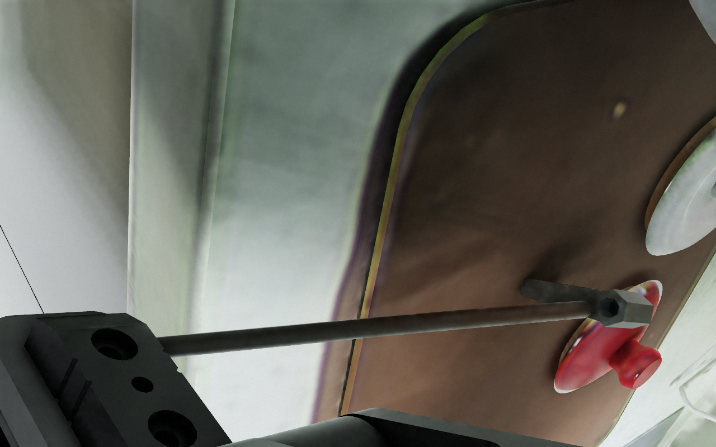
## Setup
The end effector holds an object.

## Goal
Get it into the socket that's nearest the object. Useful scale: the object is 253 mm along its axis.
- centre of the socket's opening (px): (608, 307)
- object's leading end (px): (585, 309)
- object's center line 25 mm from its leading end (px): (558, 311)
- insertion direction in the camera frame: [0.64, 0.13, 0.76]
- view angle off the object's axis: 22°
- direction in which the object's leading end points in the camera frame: [0.63, 0.05, 0.78]
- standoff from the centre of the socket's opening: 1.3 mm
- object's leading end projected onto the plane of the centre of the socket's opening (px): (586, 309)

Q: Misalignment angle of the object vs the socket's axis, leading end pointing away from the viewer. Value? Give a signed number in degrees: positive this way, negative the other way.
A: 1

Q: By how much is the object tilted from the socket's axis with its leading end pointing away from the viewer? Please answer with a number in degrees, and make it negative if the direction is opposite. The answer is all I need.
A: 1

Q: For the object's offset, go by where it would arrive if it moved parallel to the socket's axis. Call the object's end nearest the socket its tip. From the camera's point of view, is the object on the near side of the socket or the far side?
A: The far side.

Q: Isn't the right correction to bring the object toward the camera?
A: Yes

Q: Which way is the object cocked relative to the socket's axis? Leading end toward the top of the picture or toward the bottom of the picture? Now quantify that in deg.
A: 4° up

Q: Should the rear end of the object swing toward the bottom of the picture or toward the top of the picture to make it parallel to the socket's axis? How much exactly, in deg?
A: 4° up
